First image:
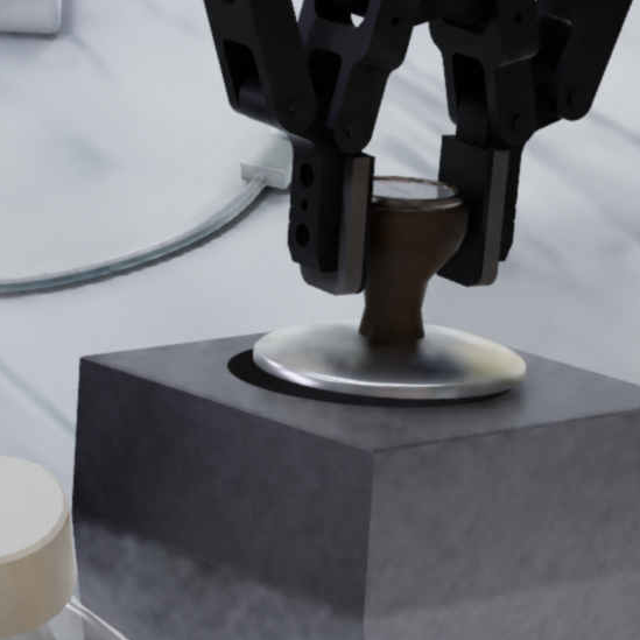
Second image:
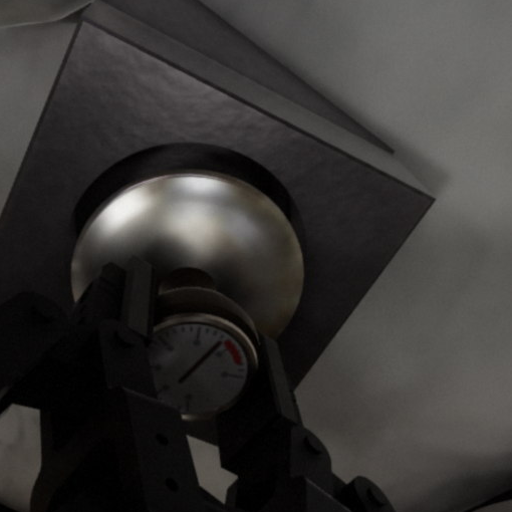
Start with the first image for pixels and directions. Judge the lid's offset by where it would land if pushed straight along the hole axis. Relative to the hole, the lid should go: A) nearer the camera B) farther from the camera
B

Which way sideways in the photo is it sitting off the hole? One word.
right

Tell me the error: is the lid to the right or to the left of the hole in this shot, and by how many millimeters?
To the right, 4.8 millimeters

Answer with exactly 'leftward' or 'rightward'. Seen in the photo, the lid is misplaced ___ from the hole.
rightward
